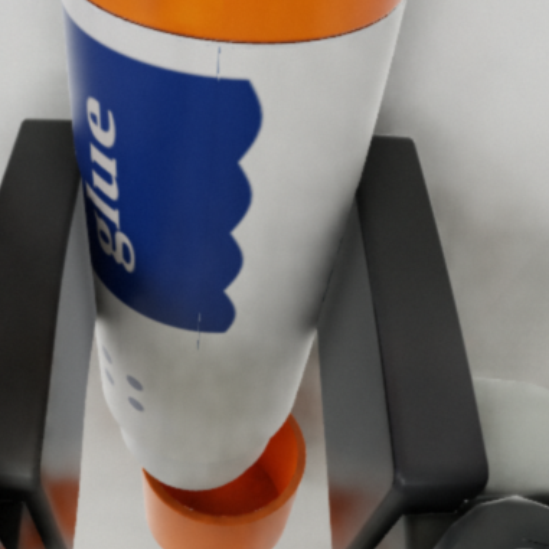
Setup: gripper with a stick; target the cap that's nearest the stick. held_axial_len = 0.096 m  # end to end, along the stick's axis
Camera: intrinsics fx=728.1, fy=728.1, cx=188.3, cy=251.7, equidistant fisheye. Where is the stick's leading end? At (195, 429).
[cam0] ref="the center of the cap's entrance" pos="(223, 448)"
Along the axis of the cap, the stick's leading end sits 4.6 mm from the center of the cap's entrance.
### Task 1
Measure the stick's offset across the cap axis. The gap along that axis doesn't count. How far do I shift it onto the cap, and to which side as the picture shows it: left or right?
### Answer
4.9 mm to the right
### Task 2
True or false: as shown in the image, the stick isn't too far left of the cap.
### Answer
False
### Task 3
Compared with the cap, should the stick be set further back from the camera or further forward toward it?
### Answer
Further forward
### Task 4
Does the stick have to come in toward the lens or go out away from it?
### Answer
in
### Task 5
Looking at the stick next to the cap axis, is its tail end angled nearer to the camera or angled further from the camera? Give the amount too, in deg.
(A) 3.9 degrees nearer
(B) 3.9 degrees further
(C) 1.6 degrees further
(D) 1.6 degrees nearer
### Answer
A
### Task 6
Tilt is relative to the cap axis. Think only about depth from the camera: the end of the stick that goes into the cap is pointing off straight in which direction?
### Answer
Away from the camera
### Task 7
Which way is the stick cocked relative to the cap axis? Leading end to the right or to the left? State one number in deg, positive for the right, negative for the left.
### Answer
-1.2
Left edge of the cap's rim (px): (149, 442)
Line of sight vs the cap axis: 29.1 degrees
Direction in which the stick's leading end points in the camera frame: [-0.03, 0.65, 0.76]
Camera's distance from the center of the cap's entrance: 12.0 cm
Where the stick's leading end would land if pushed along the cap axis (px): (194, 443)
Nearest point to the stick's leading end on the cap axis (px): (225, 434)
